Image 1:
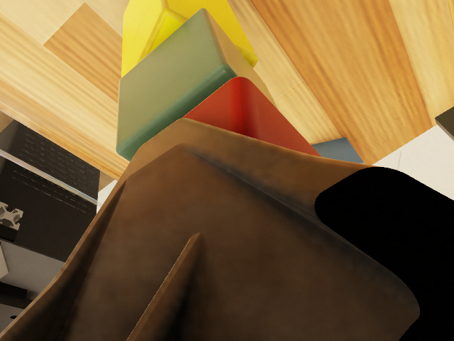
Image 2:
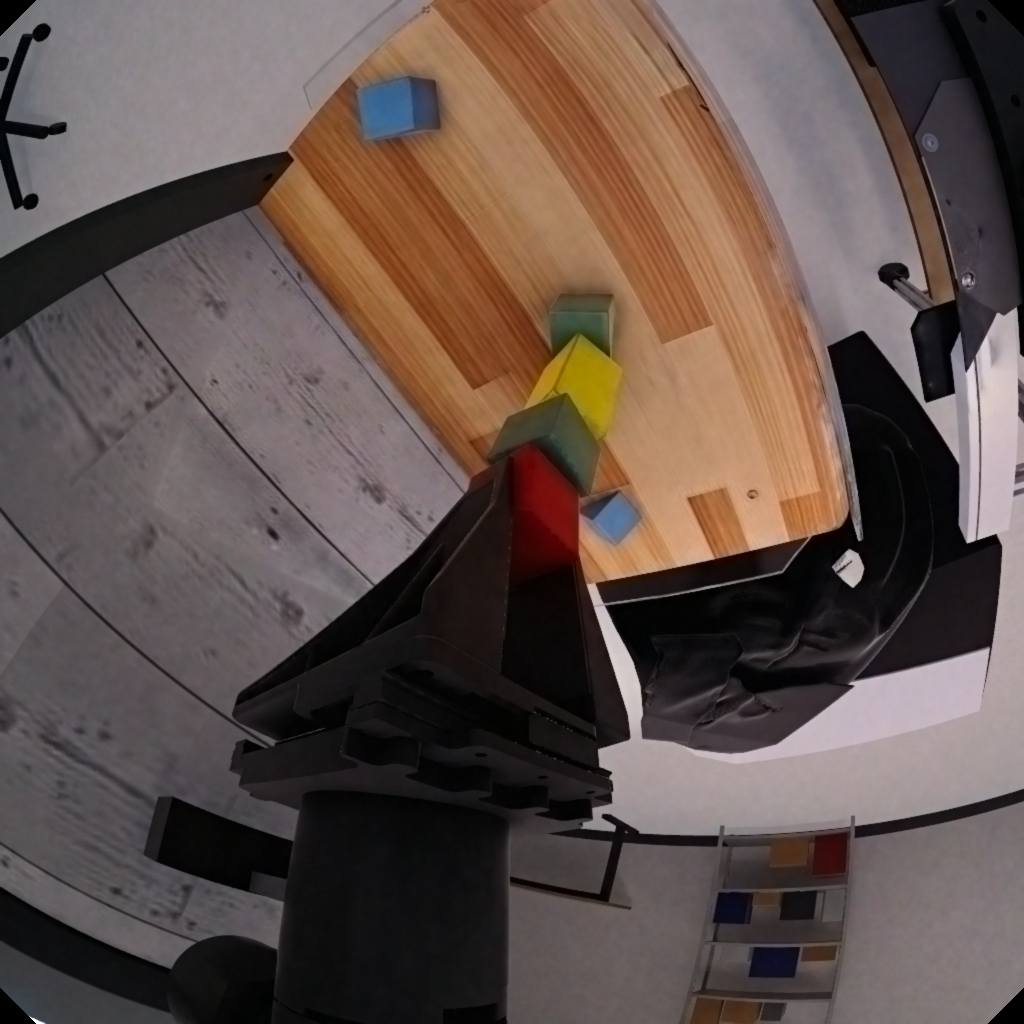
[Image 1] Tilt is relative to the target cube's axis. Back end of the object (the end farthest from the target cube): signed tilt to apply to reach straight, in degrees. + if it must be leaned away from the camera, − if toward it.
3°

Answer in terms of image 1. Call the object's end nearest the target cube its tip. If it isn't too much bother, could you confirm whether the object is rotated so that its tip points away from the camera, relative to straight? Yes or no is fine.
Yes

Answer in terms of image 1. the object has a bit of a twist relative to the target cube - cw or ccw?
ccw

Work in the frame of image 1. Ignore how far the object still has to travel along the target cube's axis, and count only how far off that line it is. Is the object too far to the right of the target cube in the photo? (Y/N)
Y

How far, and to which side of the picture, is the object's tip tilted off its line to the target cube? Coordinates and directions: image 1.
10° to the right

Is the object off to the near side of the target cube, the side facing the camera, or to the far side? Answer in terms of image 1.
near

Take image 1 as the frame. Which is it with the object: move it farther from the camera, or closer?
Move it farther from the camera, 1 mm.
